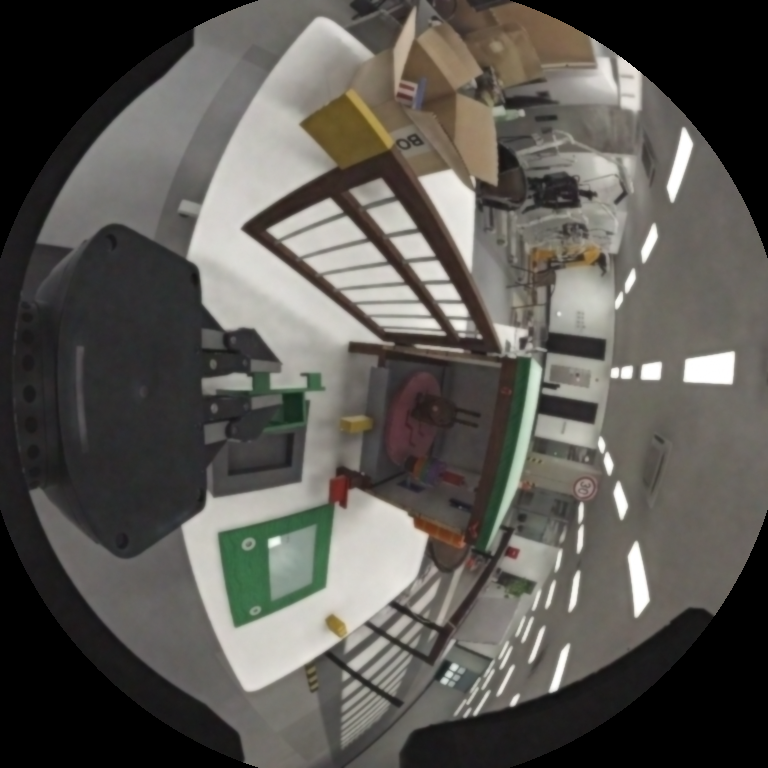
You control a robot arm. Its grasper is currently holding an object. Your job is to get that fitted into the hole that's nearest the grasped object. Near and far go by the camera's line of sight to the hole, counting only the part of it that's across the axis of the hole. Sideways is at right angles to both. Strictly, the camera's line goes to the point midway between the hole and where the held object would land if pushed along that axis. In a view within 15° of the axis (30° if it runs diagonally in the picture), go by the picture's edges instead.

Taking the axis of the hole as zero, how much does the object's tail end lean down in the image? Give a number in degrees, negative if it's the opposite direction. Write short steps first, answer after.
Leading end at (252, 406)
50 mm back along its center line: (289, 411)
If it were straight, that would be at (285, 423)
The difference has a component of 12.4 px up in the image
At about 1.49 px/mm, that's 12.4 / 1.49 = 8.3 mm
Its tail end leans asin(8.3 / 50) = 10° that way, so its leading end points down in the image
=> -10
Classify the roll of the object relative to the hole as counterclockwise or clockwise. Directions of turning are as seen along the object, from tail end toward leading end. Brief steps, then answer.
Across its leading end, its midline runs from (251, 387) to (253, 425)
Matched to the hole, that would run from (253, 387) to (252, 425)
So it's rolled about 5° counterclockwise
=> counterclockwise
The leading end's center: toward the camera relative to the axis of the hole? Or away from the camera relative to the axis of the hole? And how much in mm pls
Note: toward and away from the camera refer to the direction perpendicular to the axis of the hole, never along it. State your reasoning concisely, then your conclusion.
Leading end at (252, 406), hole at (262, 453)
Gap along the axis ≈ 15.1 mm
Pushed straight in, it lands at (245, 402)
Its miss has a component of 41.3 px toward the camera
Scale that way ≈ 0.97 px/mm
Offset = 41.3 / 0.97 = 42.6 mm
=> toward, 42.6 mm
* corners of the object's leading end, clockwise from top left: (215, 388), (283, 386), (284, 421), (217, 430)
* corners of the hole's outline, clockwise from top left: (228, 436), (294, 432), (291, 466), (227, 476)
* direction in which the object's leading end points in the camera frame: [-0.83, 0.00, 0.55]
